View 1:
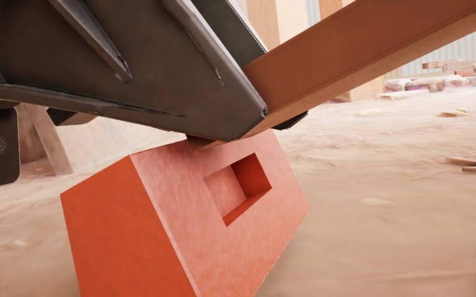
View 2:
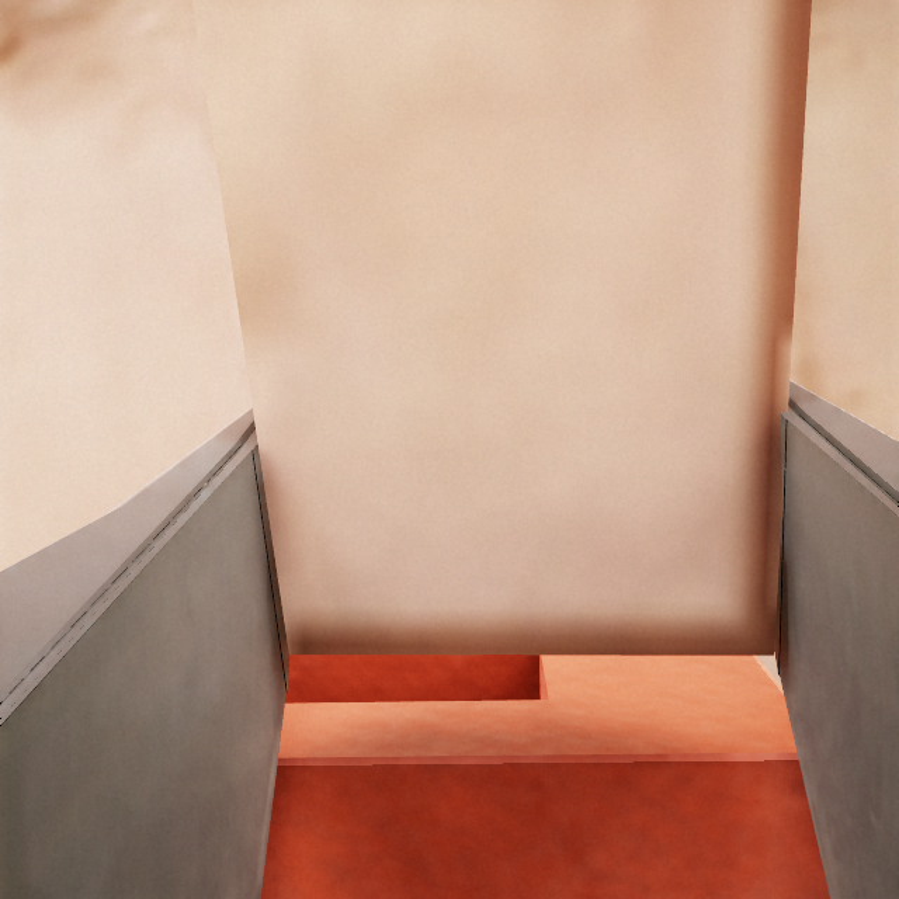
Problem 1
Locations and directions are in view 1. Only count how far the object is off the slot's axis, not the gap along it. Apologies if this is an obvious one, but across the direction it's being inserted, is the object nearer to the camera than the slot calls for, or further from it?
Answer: nearer

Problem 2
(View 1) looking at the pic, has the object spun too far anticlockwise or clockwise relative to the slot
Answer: clockwise

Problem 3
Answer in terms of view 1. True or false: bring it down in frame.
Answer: True

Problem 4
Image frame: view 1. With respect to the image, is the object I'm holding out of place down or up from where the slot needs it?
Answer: up
